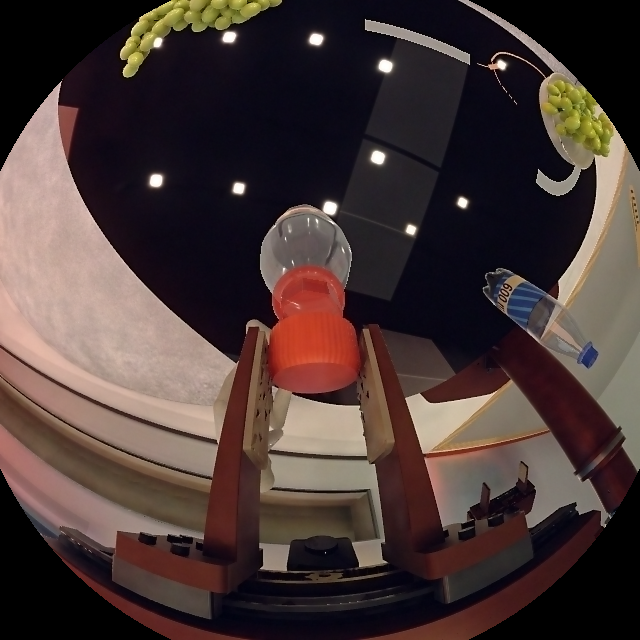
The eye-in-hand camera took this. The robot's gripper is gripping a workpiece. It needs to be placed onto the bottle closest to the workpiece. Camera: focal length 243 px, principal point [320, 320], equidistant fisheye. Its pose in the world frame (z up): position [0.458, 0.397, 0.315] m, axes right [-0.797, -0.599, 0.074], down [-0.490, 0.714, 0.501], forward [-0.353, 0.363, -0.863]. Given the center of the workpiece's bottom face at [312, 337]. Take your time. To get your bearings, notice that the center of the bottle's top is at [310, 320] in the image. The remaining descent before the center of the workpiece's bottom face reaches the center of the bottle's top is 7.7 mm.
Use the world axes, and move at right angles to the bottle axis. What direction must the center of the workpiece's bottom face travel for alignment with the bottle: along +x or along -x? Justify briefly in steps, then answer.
Move right ≈ -0.4 mm, along [-0.77, -0.64, 0.00]
Move to the far side ≈ -2.8 mm, along [-0.64, 0.77, 0.00]
x: -0.4 × -0.77 + -2.8 × -0.64 = 2.1 mm
Final answer: +x
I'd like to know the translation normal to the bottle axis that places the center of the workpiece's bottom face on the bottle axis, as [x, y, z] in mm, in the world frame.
[2.1, -1.9, 0.0]
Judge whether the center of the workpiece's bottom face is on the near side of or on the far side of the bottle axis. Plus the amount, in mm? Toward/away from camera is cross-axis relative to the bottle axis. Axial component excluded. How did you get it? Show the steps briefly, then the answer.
Leading end at [312, 337], bottle at [310, 320]
Gap along the axis ≈ 7.7 mm
Pushed straight on, it lands at [311, 326]
Its miss has a component of 6.4 px to the far side
Scale that way ≈ 2.28 px/mm
Offset = 6.4 / 2.28 = 2.8 mm
Final answer: Far side, 2.8 mm
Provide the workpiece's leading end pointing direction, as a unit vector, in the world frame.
[0.25, -0.33, -0.91]
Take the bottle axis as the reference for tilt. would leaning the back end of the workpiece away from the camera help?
no
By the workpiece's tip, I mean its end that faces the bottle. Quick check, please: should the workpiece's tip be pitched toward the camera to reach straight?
No
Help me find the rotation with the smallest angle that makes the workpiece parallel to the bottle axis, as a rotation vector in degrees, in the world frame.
[20, 15, 0]
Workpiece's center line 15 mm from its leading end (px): [315, 377]
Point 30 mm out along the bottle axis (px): [314, 375]
